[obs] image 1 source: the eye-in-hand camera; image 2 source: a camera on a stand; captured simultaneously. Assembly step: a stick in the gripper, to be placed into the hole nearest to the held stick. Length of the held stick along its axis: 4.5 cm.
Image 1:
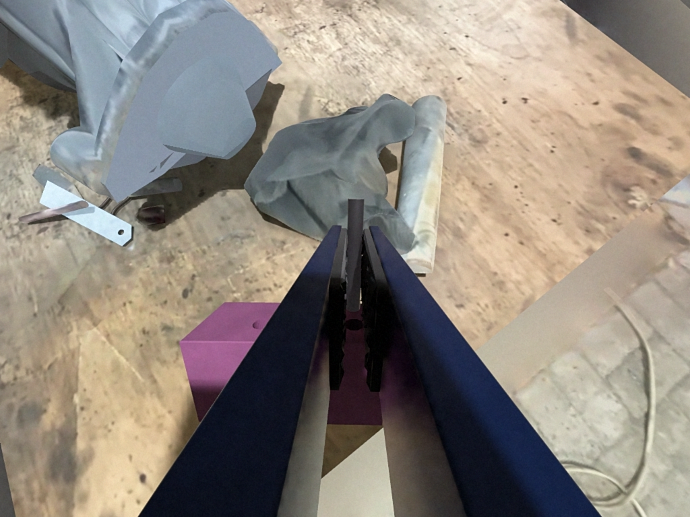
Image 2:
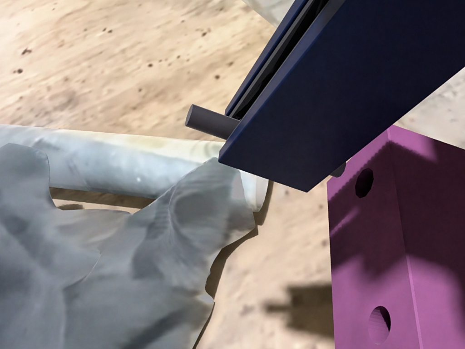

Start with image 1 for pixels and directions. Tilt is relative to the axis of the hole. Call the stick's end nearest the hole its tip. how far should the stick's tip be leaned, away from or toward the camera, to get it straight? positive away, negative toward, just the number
-2°

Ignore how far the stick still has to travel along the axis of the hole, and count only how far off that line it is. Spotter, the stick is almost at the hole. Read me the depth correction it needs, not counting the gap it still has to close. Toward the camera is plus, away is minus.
-4 mm
